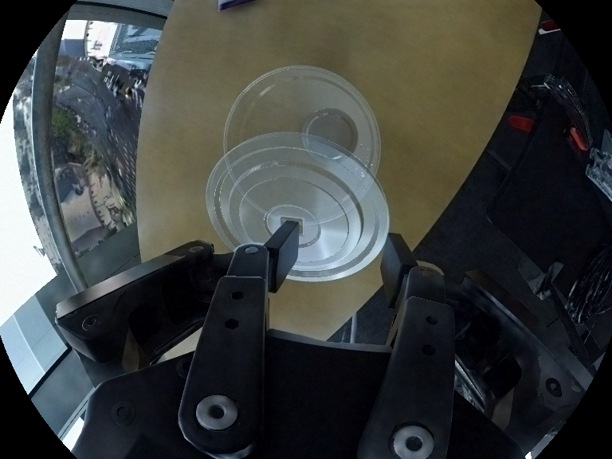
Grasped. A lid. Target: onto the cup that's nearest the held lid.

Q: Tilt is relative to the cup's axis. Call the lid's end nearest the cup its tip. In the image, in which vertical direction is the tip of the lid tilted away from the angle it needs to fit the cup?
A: Up
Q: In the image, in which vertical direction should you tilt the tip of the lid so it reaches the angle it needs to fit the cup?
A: Down
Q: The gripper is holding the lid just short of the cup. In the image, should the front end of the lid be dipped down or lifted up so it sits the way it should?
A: down
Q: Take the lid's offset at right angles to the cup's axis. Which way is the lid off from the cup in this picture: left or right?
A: right
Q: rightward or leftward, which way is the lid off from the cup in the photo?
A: rightward
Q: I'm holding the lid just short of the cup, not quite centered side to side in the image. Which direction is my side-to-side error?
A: Rightward.
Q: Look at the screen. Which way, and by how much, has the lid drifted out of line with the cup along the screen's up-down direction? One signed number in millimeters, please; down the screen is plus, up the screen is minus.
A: +36.3 mm
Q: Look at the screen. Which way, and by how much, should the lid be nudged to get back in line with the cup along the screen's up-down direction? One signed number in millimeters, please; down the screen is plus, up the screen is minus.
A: -36.3 mm
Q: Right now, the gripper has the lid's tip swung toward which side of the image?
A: Left
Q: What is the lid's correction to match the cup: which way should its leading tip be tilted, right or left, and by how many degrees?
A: Right, 5 degrees
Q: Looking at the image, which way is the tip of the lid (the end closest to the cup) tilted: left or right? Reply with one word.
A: left
